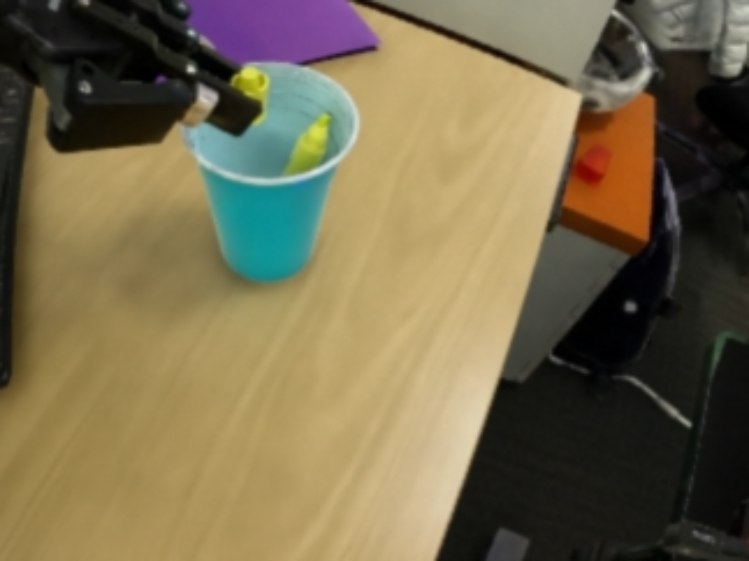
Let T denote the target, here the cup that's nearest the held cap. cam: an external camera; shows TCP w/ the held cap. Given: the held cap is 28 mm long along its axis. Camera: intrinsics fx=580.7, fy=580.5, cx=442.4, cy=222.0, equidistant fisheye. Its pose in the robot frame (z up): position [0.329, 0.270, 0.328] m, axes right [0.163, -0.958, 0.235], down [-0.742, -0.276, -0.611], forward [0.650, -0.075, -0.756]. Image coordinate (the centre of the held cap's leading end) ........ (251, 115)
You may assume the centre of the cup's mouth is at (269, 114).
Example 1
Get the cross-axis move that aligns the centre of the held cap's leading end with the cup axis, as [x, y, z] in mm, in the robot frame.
[11.9, -5.4, 0.0]
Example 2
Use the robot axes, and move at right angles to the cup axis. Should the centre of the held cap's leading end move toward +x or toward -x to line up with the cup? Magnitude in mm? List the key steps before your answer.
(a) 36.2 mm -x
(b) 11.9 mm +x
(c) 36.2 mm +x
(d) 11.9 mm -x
Move to the right ≈ 9.4 mm, along [0.37, -0.93, 0.00]
Move further from the camera ≈ 9.1 mm, along [0.93, 0.37, 0.00]
x: 9.4 × 0.37 + 9.1 × 0.93 = 11.9 mm
Answer: b
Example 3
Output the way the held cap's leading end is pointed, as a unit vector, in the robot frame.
[0.02, -0.05, -1.00]
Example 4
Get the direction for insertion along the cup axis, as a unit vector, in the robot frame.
[0.00, 0.00, -1.00]
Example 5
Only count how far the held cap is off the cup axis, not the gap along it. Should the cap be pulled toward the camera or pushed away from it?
pushed
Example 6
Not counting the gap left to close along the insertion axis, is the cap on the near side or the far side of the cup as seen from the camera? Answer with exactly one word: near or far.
near
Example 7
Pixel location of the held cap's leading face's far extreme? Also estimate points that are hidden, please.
(252, 105)
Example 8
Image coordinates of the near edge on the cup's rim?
(269, 178)
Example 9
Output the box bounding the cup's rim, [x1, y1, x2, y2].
[185, 63, 354, 177]
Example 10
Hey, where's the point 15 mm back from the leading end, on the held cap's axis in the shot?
(250, 92)
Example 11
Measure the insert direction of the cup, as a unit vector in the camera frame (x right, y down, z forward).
[-0.23, 0.61, 0.76]
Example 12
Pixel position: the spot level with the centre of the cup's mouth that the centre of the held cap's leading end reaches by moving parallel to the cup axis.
(251, 126)
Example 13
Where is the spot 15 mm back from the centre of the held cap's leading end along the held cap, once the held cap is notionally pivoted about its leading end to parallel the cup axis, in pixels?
(252, 92)
